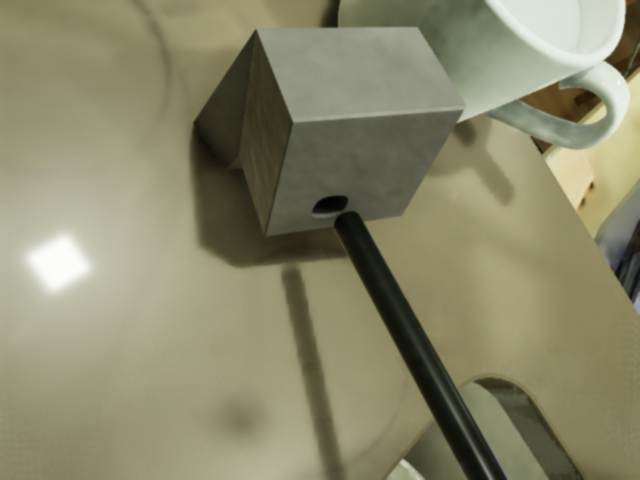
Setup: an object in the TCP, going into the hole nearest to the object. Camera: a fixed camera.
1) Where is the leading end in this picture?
(344, 217)
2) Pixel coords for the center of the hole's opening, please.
(329, 207)
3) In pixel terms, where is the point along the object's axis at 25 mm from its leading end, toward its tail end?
(384, 291)
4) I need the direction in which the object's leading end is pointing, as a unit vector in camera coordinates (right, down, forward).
[-0.40, -0.80, 0.45]
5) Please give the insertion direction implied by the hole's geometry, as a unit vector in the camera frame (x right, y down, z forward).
[-0.31, -0.83, 0.47]
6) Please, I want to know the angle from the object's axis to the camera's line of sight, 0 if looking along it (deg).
62
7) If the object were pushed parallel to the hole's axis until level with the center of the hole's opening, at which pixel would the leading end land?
(341, 210)
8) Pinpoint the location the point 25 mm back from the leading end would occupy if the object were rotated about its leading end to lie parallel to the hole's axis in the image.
(375, 294)
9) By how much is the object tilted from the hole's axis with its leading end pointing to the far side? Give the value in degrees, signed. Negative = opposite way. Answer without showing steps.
-1
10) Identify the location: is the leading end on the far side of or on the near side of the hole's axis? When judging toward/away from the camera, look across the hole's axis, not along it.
far side
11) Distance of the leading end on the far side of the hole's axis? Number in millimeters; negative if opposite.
4
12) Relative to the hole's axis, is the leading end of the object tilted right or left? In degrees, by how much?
6° left
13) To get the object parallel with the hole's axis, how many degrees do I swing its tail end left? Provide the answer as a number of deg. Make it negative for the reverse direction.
6
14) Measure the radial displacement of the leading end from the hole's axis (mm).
5
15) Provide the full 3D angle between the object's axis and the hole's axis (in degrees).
6
